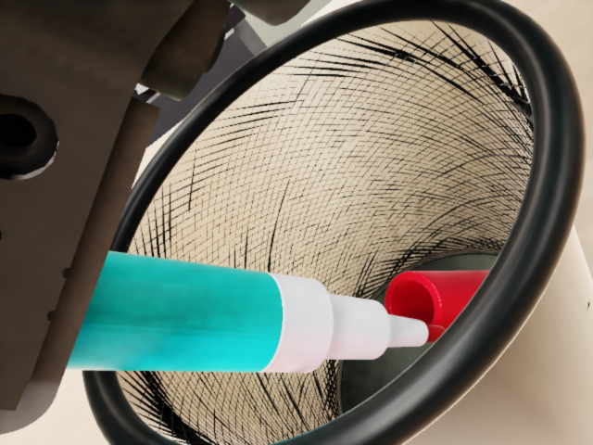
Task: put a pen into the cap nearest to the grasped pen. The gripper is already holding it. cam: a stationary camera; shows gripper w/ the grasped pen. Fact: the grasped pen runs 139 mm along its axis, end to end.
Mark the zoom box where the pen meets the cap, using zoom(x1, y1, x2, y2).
zoom(263, 115, 593, 445)
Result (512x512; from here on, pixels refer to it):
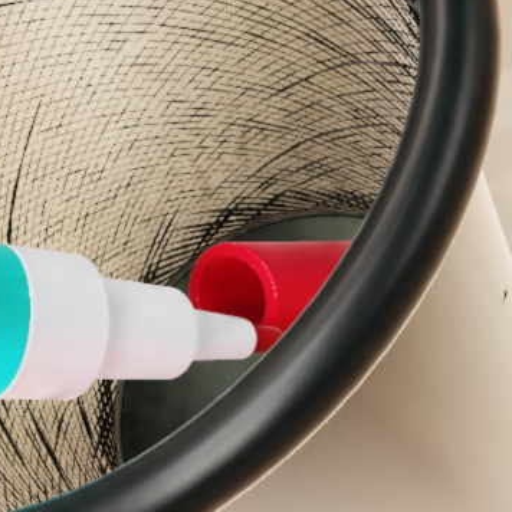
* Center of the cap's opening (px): (229, 297)
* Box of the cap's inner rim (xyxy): [198, 256, 264, 339]
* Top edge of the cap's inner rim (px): (220, 257)
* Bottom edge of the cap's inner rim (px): (239, 339)
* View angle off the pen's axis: 40.8 degrees
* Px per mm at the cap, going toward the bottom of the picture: 6.7
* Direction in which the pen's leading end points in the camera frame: [0.84, 0.17, 0.51]
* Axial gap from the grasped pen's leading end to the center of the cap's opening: 4 mm
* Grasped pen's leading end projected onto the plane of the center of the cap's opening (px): (298, 337)
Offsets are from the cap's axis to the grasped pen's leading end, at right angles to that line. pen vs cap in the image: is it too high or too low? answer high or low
low
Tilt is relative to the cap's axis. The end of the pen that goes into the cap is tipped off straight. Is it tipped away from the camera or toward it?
toward
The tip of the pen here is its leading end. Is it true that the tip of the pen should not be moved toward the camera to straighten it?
Yes
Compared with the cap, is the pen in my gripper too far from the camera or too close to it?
It's too close to the camera.
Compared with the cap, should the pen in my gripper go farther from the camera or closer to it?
It should go farther from the camera.
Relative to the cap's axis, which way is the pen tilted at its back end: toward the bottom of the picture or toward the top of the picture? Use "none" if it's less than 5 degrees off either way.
Up
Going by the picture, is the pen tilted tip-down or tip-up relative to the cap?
tip-down
